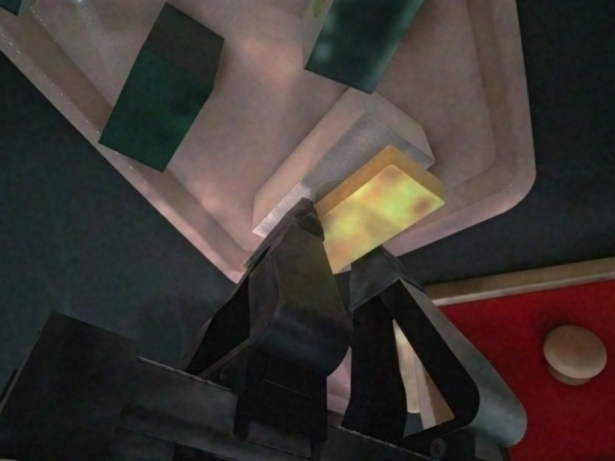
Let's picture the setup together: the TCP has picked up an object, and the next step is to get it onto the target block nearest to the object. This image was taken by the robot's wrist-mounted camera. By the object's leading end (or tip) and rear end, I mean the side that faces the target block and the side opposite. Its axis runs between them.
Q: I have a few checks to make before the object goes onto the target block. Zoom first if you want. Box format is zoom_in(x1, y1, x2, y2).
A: zoom_in(150, 40, 470, 360)
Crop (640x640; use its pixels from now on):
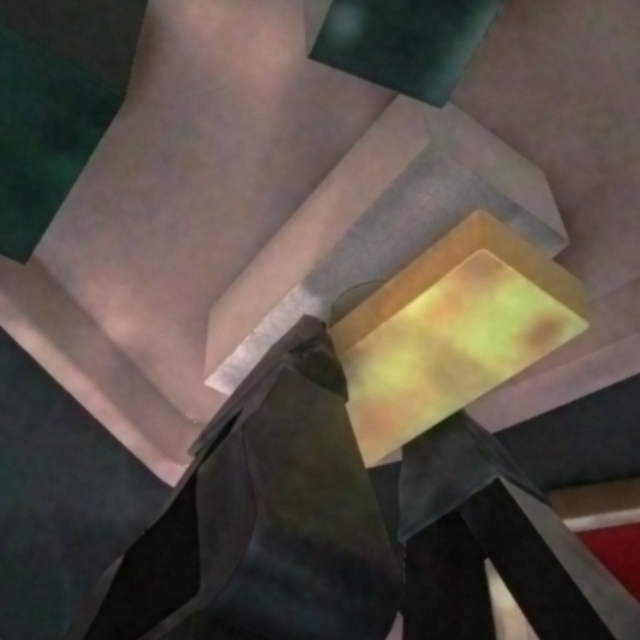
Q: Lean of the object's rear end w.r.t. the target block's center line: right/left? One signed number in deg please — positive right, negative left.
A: -7
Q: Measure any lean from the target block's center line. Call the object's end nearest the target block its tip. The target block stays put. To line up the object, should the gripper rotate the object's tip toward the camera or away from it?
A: Rotate the tip 4° away from the camera.
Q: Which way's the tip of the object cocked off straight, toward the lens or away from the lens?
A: Toward
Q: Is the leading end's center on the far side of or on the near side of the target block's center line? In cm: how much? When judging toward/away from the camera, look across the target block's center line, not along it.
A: 0.04 cm to the near side
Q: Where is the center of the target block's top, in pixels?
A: (376,322)
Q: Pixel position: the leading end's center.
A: (379,360)
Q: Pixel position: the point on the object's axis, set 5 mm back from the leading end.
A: (378,381)
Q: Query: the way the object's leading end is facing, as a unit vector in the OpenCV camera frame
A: [0.09, -0.76, 0.64]
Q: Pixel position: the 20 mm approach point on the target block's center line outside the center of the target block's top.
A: (385,397)
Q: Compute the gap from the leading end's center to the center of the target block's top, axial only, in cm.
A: 1.09
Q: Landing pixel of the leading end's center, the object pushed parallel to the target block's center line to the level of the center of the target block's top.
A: (375,321)
